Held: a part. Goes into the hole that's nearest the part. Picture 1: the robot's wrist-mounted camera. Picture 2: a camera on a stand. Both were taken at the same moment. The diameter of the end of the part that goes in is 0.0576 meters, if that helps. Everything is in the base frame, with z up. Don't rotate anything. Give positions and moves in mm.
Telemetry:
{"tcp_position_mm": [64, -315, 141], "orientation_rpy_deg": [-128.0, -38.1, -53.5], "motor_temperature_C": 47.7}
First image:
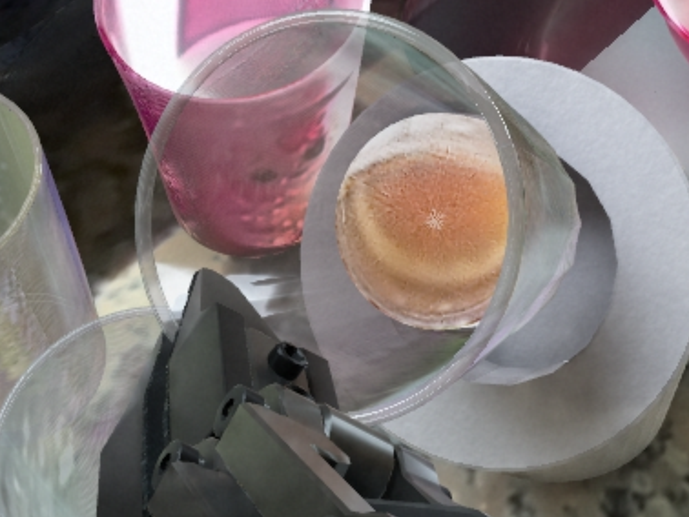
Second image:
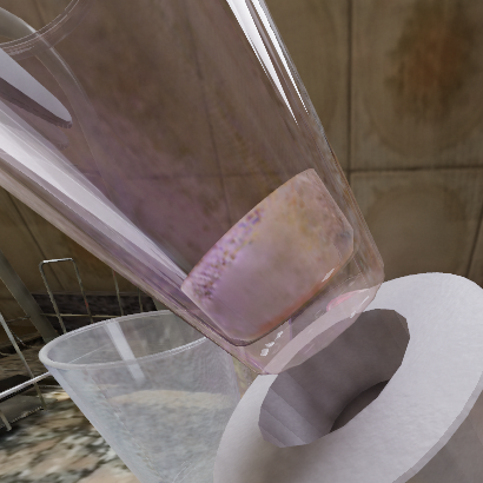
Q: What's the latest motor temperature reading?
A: 47.7 C
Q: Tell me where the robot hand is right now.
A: [64, -315, 141]
